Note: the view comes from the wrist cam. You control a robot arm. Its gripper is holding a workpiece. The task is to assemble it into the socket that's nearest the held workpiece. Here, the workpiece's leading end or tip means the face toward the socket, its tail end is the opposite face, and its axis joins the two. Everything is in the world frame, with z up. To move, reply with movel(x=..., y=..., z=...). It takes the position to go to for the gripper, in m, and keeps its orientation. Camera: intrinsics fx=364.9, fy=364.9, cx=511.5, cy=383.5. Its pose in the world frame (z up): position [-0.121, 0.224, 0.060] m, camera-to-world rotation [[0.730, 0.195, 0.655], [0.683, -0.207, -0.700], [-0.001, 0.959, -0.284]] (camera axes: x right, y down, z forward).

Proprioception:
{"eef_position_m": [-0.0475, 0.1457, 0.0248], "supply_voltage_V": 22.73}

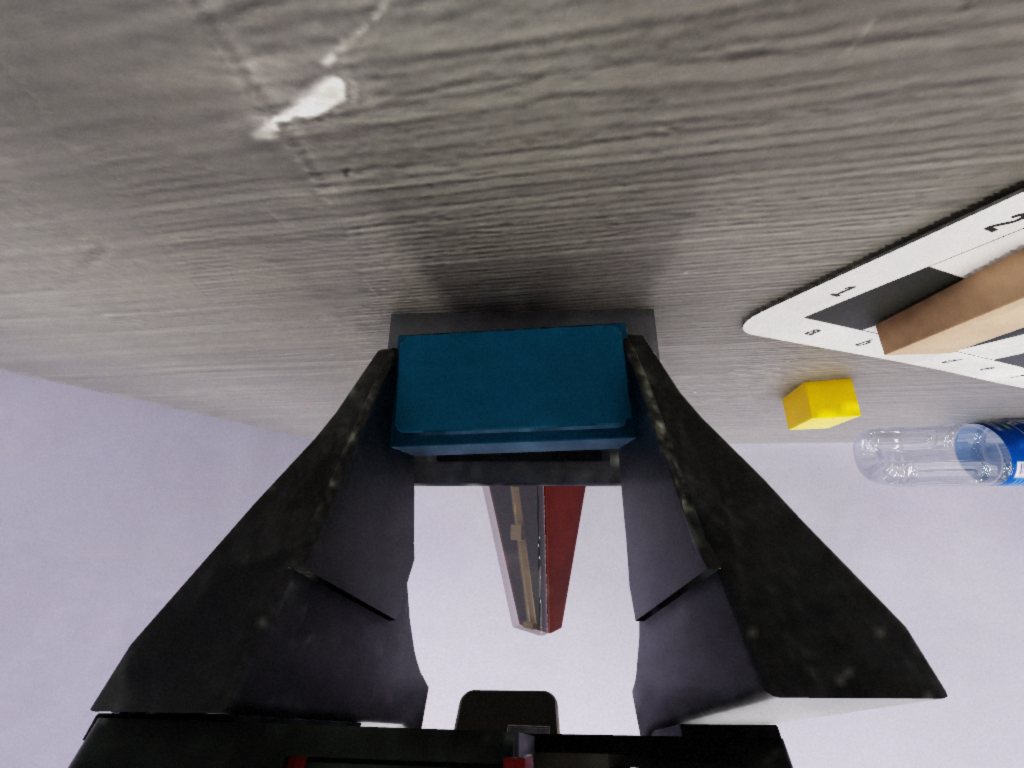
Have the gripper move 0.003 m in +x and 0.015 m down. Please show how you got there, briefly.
Now at [-0.0475, 0.1457, 0.0248]
Move by [0.0030, 0.0000, -0.0150]
x: -0.0475 + 0.0030 = -0.0445
y: 0.1457 + 0.0000 = 0.1457
z: 0.0248 - 0.0150 = 0.0098
Final answer: movel(x=-0.0445, y=0.1457, z=0.0098)

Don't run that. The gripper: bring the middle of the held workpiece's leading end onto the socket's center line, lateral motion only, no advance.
movel(x=-0.0475, y=0.1457, z=0.0246)
